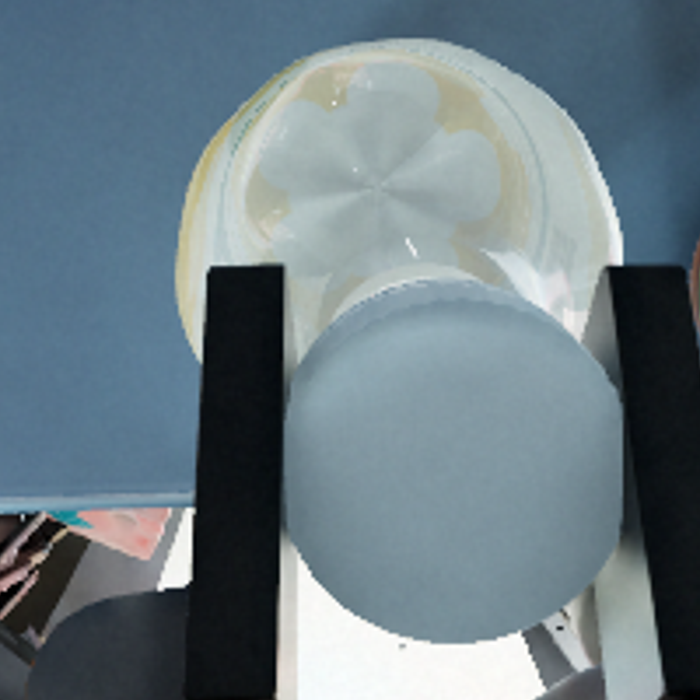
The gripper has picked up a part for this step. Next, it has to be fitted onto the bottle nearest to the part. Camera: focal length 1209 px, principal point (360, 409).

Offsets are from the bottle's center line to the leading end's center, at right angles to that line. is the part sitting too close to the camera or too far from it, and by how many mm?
too far from the camera, 2.9 mm

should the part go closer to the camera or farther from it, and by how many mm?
closer to the camera, 2.9 mm

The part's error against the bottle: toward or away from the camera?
Away

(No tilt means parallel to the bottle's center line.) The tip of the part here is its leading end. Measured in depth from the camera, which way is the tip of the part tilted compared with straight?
Away from the camera
